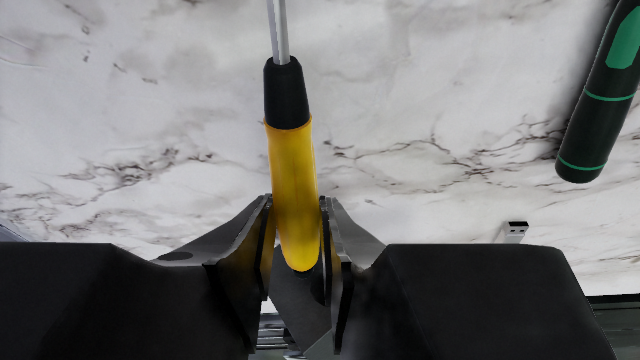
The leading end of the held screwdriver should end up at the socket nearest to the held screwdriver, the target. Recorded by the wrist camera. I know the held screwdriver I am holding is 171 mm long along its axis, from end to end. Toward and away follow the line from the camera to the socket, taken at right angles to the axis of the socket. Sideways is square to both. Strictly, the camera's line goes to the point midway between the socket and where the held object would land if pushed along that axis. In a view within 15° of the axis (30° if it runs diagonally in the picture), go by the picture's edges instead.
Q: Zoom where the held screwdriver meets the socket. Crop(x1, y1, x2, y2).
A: crop(190, 160, 380, 350)
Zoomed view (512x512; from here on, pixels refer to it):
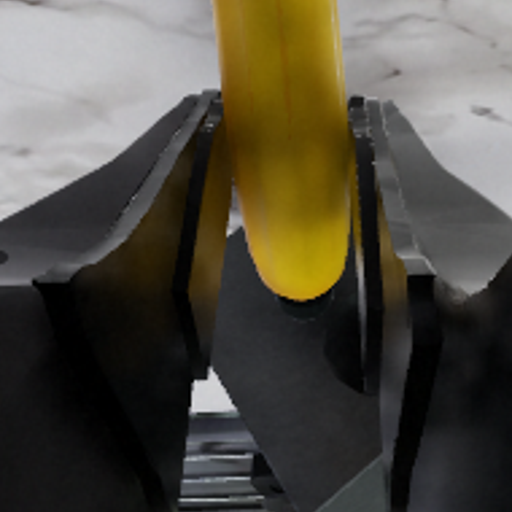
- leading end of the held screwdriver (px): x=305, y=302
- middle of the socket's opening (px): x=379, y=336
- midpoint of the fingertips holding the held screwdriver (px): x=288, y=97
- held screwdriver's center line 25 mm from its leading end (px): x=298, y=235
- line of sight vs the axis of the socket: 29 deg
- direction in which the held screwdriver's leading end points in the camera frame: [0.02, 0.71, 0.70]
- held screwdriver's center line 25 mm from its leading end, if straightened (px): x=262, y=241
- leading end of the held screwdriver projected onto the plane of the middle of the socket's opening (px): x=310, y=309
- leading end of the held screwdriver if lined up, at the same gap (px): x=374, y=329
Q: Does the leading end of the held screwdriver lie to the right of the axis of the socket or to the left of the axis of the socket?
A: left
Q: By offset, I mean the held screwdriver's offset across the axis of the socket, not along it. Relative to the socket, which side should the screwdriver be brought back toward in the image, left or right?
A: Right
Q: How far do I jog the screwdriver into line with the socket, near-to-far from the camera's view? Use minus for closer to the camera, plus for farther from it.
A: -14.6 mm
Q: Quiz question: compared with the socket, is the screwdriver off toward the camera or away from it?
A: Away from it
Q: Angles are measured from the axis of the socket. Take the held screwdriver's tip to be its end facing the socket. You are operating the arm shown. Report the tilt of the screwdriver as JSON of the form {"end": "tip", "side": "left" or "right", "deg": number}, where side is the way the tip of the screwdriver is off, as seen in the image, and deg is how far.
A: {"end": "tip", "side": "left", "deg": 15}
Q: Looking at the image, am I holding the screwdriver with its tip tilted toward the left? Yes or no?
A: Yes
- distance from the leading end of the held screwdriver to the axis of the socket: 16.9 mm
